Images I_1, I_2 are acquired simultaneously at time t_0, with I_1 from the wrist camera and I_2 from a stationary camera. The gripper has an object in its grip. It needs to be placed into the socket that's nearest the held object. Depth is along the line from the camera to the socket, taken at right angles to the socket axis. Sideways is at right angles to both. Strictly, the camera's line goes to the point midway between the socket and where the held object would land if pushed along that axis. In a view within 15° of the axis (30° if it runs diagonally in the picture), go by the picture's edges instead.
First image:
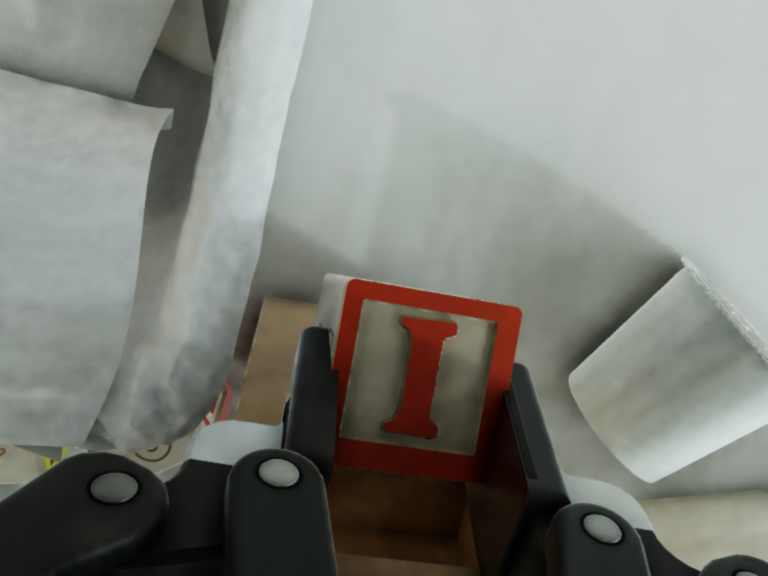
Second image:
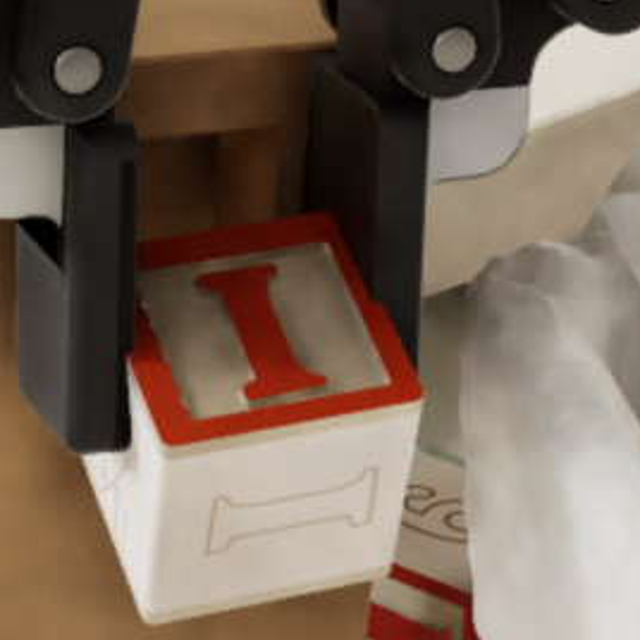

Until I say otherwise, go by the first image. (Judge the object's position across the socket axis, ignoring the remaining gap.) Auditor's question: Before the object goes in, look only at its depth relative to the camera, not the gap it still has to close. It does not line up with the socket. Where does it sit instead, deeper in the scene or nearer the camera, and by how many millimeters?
Deeper in the scene, 4.5 mm

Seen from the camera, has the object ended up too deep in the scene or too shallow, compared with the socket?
Too deep

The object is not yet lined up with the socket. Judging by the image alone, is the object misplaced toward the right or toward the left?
Toward the left

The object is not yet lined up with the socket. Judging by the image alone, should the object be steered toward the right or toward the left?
Toward the right

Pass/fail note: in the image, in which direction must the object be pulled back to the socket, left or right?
Right

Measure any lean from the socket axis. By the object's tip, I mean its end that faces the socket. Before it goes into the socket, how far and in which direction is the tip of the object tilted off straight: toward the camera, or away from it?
18° toward the camera
